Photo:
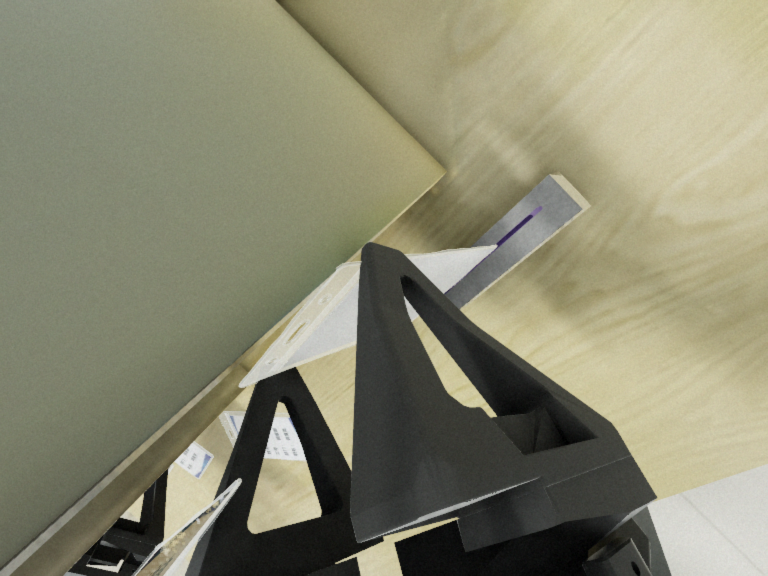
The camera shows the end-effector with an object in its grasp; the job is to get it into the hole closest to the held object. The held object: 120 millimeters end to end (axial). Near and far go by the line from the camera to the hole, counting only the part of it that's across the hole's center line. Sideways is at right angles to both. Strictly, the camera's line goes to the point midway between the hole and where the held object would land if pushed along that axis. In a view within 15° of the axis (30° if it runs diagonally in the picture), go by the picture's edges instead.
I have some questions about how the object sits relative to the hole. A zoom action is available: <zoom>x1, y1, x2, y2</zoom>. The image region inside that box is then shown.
<zoom>150, 80, 580, 510</zoom>
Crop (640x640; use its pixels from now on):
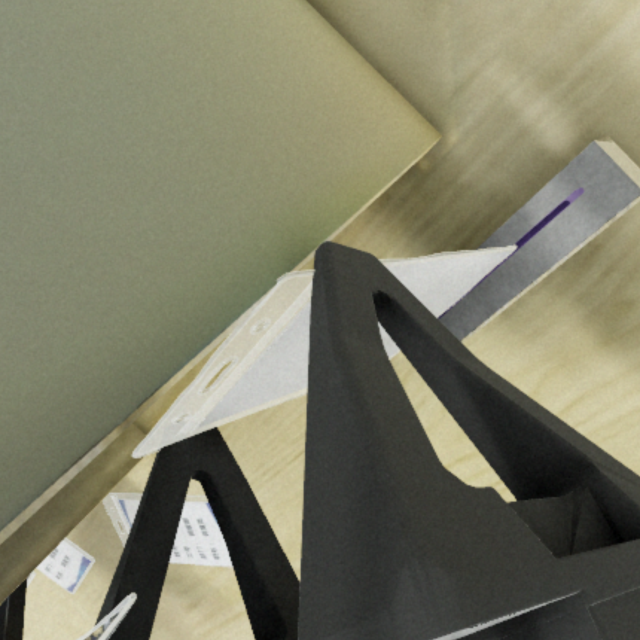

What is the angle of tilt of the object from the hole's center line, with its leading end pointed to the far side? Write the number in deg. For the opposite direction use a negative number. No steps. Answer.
-1.1

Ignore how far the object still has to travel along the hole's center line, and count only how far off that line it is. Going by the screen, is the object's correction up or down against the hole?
The correction is up on the screen.

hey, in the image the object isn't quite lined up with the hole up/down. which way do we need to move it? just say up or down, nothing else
up

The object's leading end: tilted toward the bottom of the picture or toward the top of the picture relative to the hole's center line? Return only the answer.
Down

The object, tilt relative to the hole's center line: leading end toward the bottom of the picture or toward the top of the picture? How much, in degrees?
Down, 5.6°

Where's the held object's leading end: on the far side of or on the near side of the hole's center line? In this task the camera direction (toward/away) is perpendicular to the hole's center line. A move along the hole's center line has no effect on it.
Far side

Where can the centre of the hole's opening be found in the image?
(494, 266)

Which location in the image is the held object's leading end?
(447, 309)

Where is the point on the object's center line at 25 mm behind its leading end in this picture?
(413, 318)

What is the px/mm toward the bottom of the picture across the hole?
2.4

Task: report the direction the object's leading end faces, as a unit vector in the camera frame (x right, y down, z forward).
[0.60, -0.14, 0.78]

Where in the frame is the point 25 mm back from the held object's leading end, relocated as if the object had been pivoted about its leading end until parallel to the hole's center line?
(417, 324)

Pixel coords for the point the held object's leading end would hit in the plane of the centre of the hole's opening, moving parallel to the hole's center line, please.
(471, 295)

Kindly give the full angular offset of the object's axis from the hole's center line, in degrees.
5.7°
